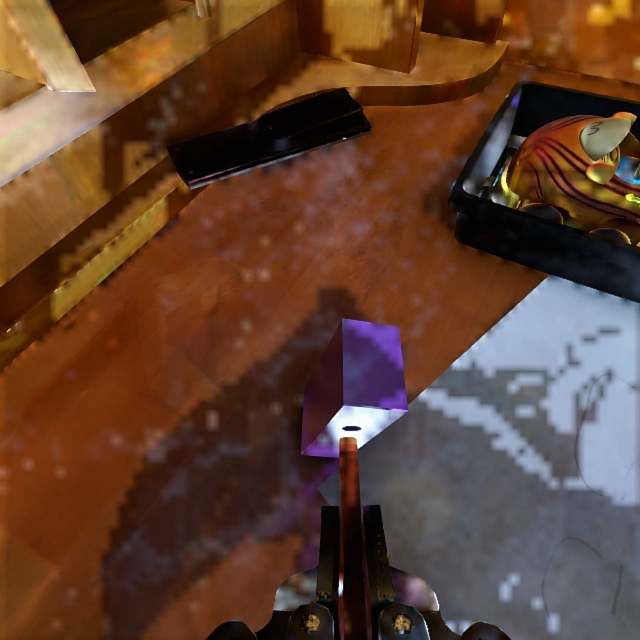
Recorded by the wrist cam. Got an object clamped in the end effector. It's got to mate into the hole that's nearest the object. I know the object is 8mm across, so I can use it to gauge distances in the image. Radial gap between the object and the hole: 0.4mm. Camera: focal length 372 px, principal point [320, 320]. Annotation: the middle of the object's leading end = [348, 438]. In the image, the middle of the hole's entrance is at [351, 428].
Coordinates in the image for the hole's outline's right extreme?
[361, 428]
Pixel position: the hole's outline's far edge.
[351, 431]
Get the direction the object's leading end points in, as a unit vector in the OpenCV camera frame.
[0.00, -0.85, 0.53]
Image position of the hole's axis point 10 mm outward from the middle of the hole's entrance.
[352, 452]
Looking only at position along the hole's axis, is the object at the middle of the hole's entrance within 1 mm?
no
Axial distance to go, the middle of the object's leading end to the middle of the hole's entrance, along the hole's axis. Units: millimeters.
4.5 mm
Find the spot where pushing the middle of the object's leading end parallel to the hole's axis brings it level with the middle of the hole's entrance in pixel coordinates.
[347, 428]
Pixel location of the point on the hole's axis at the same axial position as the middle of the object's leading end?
[351, 439]
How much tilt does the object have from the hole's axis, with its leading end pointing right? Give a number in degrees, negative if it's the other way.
-1
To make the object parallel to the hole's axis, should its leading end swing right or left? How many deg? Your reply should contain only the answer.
right, 1°
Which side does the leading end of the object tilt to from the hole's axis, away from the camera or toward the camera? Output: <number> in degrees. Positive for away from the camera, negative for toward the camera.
-1
